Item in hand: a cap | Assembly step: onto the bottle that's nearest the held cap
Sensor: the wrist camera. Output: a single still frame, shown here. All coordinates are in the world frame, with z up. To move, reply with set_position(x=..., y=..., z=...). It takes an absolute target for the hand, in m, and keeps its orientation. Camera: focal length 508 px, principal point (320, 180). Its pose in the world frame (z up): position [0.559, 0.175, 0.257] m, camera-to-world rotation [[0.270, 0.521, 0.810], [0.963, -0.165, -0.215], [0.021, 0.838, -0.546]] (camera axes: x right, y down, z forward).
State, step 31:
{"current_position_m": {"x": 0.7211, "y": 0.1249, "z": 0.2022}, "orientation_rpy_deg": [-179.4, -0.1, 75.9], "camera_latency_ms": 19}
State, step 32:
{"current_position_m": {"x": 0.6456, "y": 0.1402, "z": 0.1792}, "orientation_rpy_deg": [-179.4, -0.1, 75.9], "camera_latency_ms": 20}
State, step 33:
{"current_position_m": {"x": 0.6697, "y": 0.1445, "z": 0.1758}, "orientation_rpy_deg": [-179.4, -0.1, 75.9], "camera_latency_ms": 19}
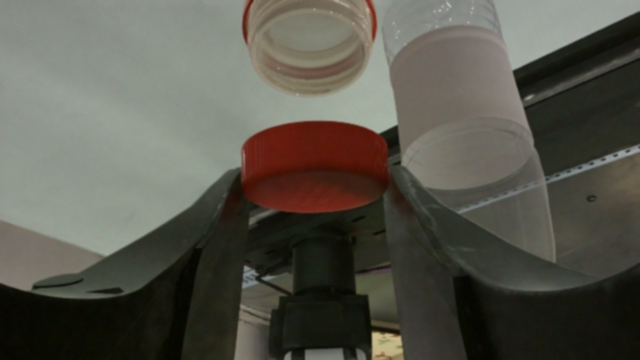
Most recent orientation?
[-179.4, -0.1, 75.9]
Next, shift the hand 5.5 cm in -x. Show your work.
Now at {"x": 0.6697, "y": 0.1445, "z": 0.1758}
Move by {"x": -0.0550, "y": 0.0000, "z": 0.0000}
x: 0.6697 - 0.0550 = 0.6147
y: 0.1445 + 0.0000 = 0.1445
z: 0.1758 + 0.0000 = 0.1758
=> set_position(x=0.6147, y=0.1445, z=0.1758)
